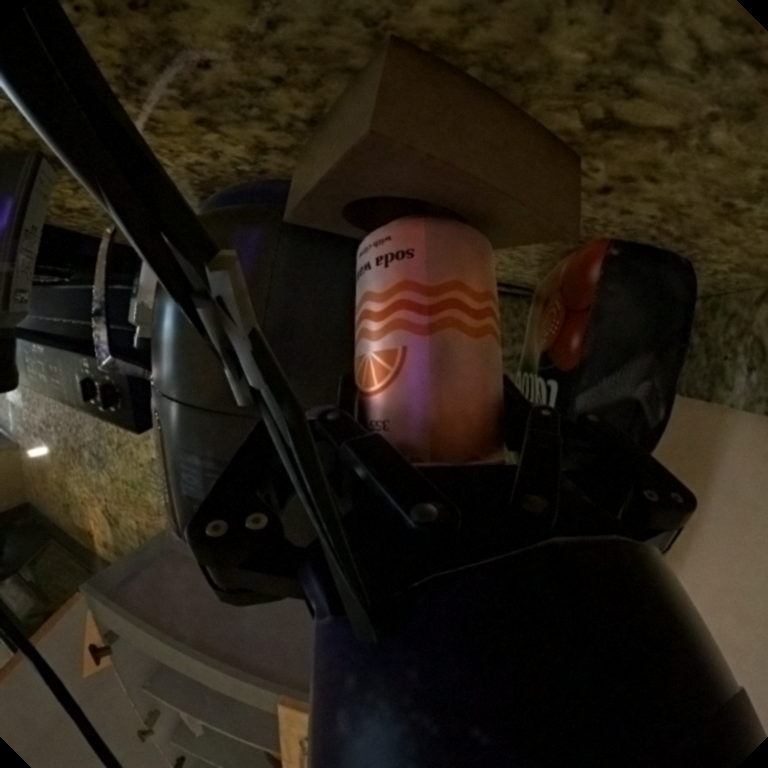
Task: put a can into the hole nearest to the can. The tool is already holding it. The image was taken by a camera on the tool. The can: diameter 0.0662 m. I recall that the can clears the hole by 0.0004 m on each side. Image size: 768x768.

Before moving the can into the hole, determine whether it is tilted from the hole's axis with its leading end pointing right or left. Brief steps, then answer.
Leading end at (424, 238)
50 mm back along its center line: (427, 334)
If it were straight, that would be at (409, 336)
The difference has a component of 16.6 px right
At about 2.11 px/mm, that's 16.6 / 2.11 = 7.9 mm
Its rear end leans asin(7.9 / 50) = 9° that way, so its leading end points left
=> left

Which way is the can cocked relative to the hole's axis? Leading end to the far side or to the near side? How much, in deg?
13 degrees to the far side
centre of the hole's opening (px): (407, 223)
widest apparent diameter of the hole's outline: 133 px
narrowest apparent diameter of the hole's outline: 43 px
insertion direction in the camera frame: [0.15, -0.98, -0.12]
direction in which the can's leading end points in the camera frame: [0.00, -0.99, 0.11]
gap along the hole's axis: 7.0 mm
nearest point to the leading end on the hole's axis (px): (405, 236)
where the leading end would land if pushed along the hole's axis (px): (426, 225)
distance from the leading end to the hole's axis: 9.6 mm
